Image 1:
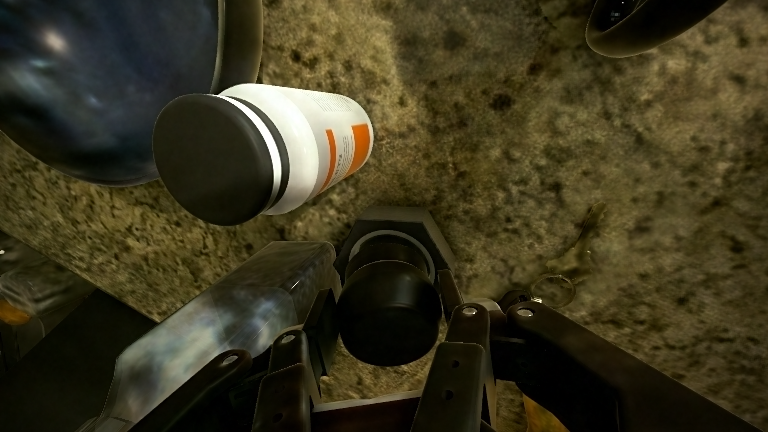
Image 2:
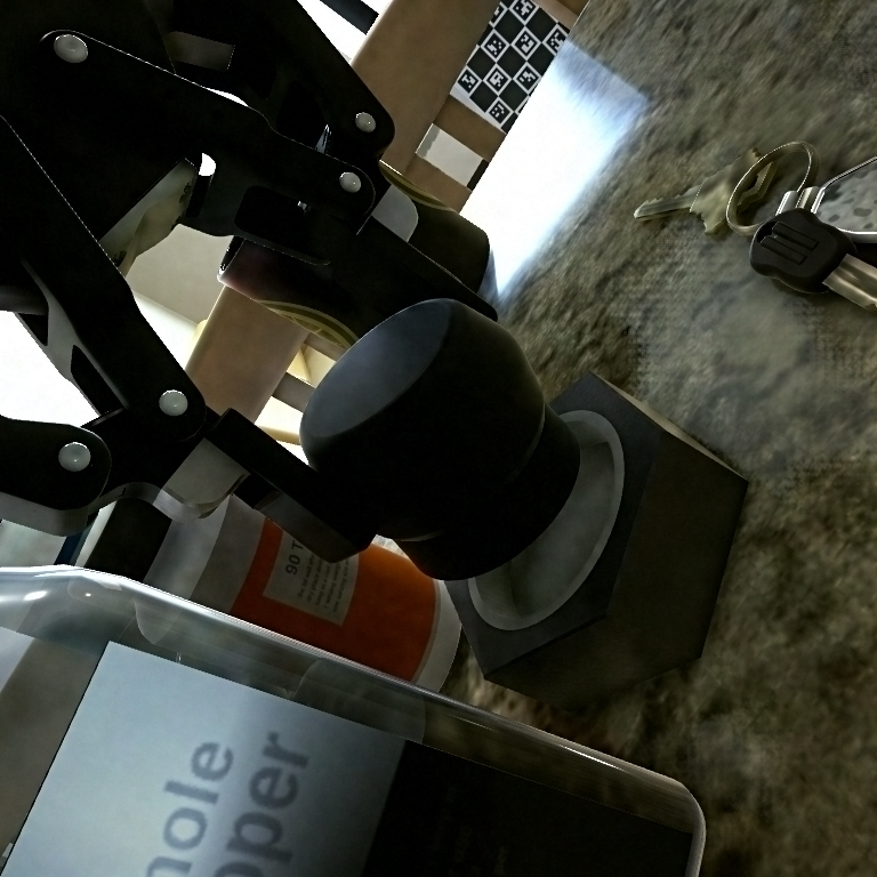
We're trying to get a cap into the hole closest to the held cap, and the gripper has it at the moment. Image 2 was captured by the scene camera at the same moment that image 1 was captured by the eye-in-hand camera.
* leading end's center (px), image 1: (386, 276)
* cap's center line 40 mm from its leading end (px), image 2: (381, 375)
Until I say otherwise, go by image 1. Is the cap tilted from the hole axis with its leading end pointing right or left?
left
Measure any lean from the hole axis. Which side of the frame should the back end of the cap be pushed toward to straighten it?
Left
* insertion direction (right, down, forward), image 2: [0.81, 0.43, 0.39]
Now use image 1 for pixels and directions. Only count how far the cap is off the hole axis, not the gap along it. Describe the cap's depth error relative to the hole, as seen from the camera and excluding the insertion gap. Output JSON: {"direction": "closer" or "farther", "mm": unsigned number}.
{"direction": "closer", "mm": 3.2}
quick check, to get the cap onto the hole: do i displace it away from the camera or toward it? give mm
away from the camera, 3.2 mm
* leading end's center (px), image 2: (491, 494)
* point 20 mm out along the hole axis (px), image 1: (382, 289)
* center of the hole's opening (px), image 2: (538, 515)
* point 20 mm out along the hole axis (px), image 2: (469, 480)
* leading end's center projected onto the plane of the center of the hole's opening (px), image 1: (390, 265)
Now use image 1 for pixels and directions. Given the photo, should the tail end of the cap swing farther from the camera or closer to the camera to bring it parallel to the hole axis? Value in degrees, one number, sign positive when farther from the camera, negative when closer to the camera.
-4
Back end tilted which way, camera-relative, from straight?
Away from the camera.
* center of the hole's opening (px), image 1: (390, 270)
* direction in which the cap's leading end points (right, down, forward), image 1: [-0.04, -0.50, 0.86]
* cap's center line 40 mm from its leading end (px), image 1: (390, 335)
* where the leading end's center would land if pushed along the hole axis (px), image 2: (530, 514)
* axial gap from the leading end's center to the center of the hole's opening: 11.8 mm
